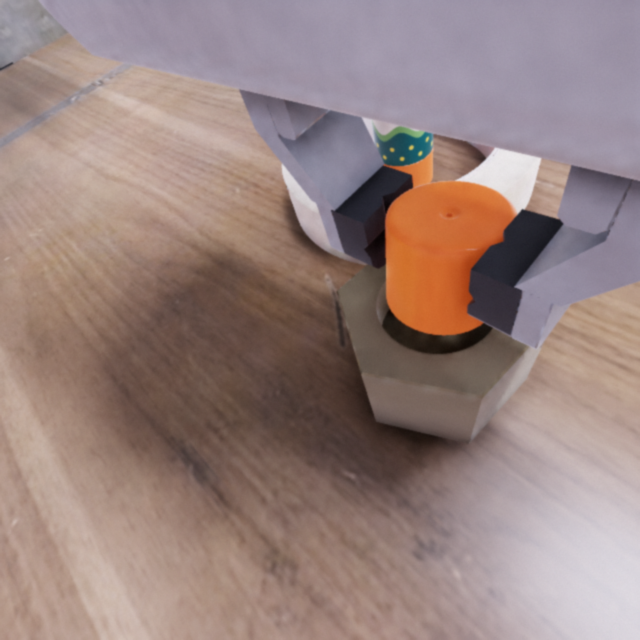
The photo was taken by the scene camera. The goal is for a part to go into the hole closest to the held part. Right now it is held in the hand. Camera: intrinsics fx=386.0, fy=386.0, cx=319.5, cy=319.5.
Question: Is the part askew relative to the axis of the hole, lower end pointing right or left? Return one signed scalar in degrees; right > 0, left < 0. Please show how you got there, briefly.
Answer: Lower end at [439, 294]
20 mm back along its center line: [447, 229]
If it were straight, that would be at [441, 237]
The difference has a component of 5.7 px right
At about 4.91 px/mm, that's 5.7 / 4.91 = 1.2 mm
Its top leans asin(1.2 / 20) = 3° that way, so its lower end points left
Answer: -3
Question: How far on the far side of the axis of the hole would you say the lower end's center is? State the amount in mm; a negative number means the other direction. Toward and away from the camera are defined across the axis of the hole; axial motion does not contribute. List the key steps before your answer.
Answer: Lower end at [439, 294], hole at [435, 302]
Gap along the axis ≈ 7.7 mm
Pushed straight in, it lands at [438, 311]
Its miss has a component of 9.7 px closer to the camera
Scale that way ≈ 3.0 px/mm
Offset = 9.7 / 3.0 = 3.2 mm
Answer: -3.2
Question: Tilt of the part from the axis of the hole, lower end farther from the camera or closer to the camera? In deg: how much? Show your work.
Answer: If it were straight, the part would be seen about 37° from end-on
It's seen about 45° from end-on
Its top leans 45 - 37 = 8° farther from the camera, so its lower end points closer to the camera
Answer: closer, 8°
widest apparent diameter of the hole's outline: 123 px
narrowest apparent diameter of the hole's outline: 96 px
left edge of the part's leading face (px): [386, 291]
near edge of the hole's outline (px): [433, 353]
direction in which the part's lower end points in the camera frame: [0.14, 0.66, 0.74]
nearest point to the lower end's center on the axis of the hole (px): [435, 284]
